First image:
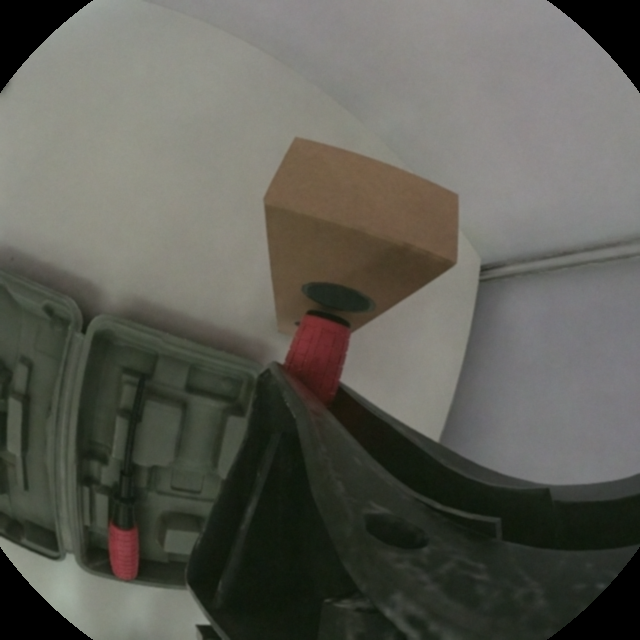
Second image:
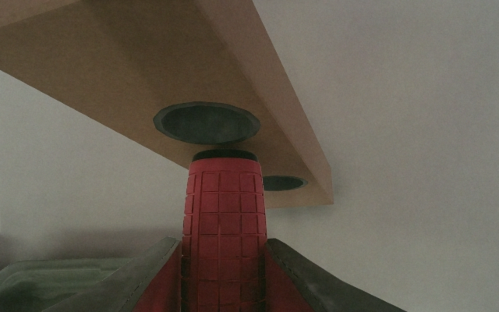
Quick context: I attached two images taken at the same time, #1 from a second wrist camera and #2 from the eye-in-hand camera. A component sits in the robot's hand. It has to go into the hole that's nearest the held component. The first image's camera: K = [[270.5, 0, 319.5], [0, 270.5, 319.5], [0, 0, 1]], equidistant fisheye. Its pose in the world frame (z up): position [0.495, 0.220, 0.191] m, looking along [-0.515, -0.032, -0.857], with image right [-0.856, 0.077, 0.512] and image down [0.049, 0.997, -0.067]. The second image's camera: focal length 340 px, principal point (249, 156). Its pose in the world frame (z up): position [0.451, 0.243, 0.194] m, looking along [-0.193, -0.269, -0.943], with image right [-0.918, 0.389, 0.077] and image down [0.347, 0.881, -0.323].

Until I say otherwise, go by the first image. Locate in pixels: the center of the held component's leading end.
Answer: (330, 314)

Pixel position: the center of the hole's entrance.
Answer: (338, 298)

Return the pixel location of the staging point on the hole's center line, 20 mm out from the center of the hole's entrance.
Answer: (323, 356)

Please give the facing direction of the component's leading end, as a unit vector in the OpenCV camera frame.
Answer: [0.31, -0.94, 0.11]

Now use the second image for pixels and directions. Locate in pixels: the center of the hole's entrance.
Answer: (207, 126)

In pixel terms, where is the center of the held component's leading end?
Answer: (225, 151)

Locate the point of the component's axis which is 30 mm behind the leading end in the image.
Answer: (224, 266)

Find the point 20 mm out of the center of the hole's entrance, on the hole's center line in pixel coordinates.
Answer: (204, 207)

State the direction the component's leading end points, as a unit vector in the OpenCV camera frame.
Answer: [-0.01, -0.98, 0.20]

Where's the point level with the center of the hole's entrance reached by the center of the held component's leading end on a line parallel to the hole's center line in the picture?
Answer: (225, 141)

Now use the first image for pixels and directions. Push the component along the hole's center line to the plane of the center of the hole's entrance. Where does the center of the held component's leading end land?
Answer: (332, 307)

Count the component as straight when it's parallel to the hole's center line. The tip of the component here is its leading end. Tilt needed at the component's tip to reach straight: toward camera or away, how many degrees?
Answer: Away, 6.6°

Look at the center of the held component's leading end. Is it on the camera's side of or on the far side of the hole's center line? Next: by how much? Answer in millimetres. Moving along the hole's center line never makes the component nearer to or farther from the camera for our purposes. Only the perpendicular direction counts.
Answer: far side, 11.1 mm

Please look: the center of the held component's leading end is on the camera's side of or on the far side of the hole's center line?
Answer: far side

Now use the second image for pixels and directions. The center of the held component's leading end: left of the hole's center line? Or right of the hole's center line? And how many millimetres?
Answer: right, 4.7 mm

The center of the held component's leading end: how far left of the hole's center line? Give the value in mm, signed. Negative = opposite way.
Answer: -4.7
